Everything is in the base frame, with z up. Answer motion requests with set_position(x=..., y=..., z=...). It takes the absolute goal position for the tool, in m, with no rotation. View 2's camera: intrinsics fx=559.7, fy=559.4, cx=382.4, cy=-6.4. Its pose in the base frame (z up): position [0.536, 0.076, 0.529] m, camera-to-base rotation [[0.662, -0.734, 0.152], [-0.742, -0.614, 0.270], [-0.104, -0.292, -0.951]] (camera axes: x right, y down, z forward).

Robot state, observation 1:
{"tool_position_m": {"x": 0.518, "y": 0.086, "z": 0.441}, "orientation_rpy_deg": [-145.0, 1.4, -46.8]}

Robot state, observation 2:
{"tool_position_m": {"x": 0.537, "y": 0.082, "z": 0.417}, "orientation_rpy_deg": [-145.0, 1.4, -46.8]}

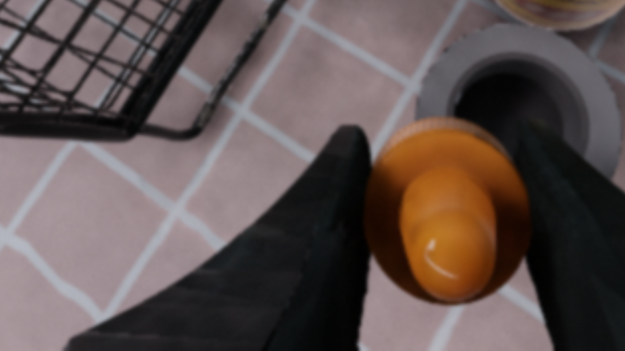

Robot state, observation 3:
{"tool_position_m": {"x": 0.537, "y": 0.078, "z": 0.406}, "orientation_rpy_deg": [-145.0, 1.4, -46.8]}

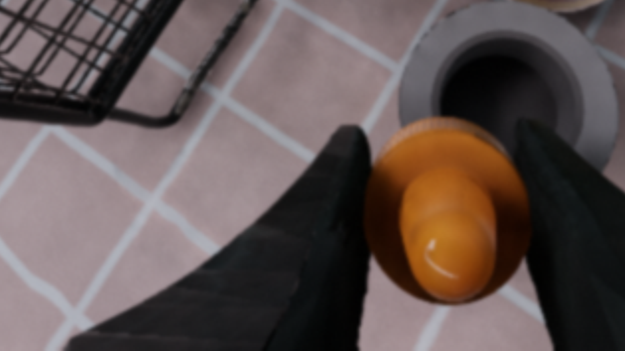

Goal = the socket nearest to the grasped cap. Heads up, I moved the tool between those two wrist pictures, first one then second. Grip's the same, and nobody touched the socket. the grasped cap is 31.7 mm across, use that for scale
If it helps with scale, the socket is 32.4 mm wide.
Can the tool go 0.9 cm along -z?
set_position(x=0.537, y=0.078, z=0.397)

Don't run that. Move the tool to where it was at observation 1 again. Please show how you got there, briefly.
Now at {"x": 0.537, "y": 0.078, "z": 0.406}
Move by {"x": -0.019, "y": 0.008, "z": 0.035}
x: 0.537 - 0.019 = 0.518
y: 0.078 + 0.008 = 0.086
z: 0.406 + 0.035 = 0.441
Answer: set_position(x=0.518, y=0.086, z=0.441)

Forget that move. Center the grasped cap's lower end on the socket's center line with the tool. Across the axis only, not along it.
set_position(x=0.562, y=0.080, z=0.406)
